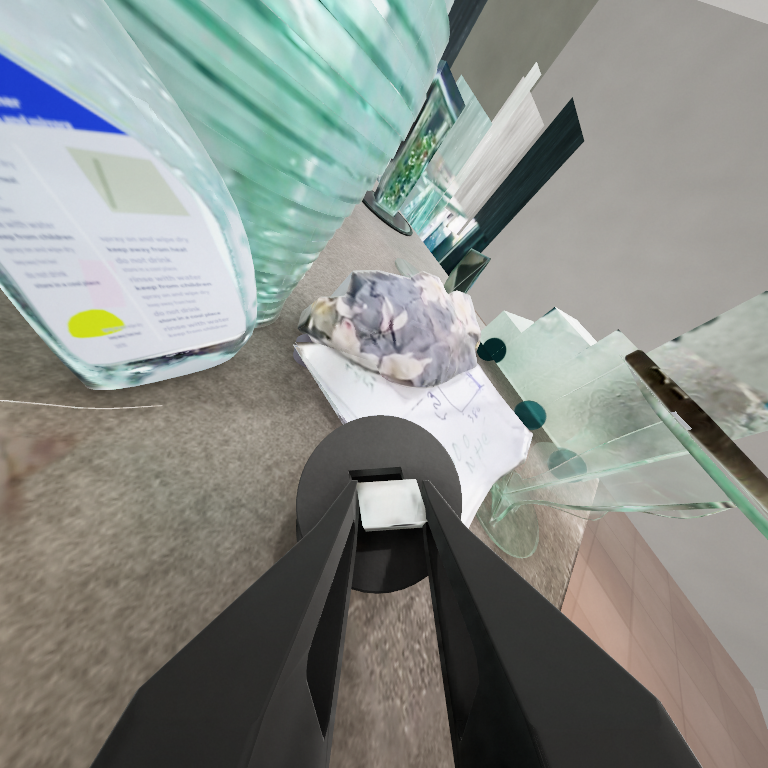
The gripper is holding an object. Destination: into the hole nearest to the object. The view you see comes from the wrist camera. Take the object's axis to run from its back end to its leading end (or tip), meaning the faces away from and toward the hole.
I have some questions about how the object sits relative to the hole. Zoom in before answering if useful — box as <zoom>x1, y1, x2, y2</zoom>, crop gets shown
<zoom>290, 430, 450, 590</zoom>
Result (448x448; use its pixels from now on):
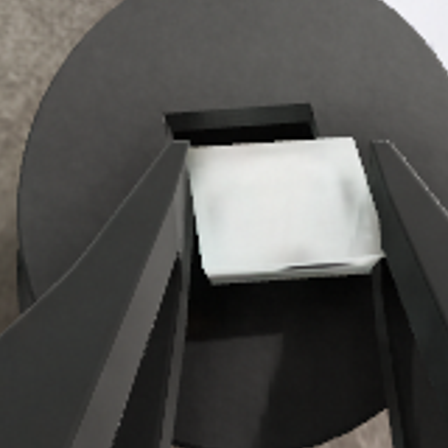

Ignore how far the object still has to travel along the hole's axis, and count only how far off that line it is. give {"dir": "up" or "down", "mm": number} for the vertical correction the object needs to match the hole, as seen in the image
{"dir": "up", "mm": 9.9}

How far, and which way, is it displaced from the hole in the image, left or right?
5.6 mm right

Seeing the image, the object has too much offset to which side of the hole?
The right

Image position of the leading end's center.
x=282, y=223

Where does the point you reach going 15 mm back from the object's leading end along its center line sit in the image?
x=283, y=202

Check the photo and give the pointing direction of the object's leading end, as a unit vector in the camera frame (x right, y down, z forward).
[0.01, 0.60, 0.80]

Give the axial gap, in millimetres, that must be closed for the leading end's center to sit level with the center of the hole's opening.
Unclear from nearly end-on: roughly 0 to 8 mm. A look from the side would help.

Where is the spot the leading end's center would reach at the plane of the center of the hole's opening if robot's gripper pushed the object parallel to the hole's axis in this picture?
x=282, y=224
